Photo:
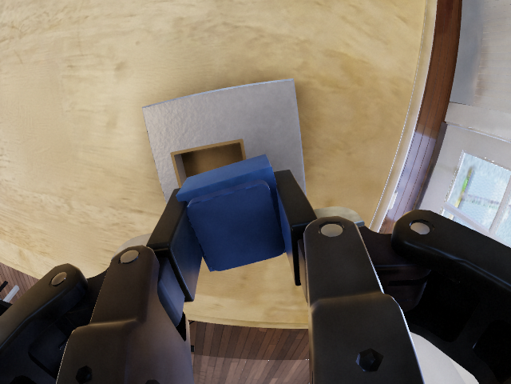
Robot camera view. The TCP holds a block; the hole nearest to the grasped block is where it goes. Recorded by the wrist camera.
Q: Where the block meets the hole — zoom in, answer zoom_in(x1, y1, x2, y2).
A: zoom_in(150, 130, 360, 340)
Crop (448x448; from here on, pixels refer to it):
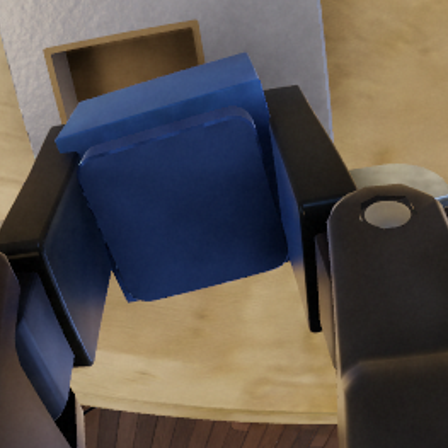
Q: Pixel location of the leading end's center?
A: [187, 155]
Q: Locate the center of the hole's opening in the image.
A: [134, 108]
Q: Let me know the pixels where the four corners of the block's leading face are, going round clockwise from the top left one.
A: [78, 102], [246, 51], [288, 203], [136, 245]
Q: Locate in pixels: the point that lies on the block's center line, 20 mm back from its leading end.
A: [186, 206]
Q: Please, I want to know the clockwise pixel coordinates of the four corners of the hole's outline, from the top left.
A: [50, 53], [192, 27], [215, 160], [84, 182]
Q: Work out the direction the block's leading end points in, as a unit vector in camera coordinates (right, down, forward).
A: [-0.06, -0.35, 0.94]
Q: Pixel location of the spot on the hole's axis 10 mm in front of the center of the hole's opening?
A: [130, 123]
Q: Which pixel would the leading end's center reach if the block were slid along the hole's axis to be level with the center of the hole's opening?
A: [185, 106]
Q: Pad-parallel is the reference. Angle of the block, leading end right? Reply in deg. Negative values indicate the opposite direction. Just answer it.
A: -0.3
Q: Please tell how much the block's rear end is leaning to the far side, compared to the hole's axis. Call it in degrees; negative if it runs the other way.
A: -0.9
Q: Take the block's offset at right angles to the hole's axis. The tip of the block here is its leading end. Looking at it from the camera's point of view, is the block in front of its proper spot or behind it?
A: front
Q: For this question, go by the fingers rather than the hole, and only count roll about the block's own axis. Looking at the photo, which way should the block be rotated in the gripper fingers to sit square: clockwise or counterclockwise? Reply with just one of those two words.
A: clockwise
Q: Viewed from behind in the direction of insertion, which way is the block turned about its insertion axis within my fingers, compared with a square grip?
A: Anticlockwise
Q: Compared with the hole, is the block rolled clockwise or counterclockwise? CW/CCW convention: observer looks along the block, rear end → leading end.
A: Counterclockwise
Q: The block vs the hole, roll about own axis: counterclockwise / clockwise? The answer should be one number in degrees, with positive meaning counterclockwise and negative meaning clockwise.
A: 7.2
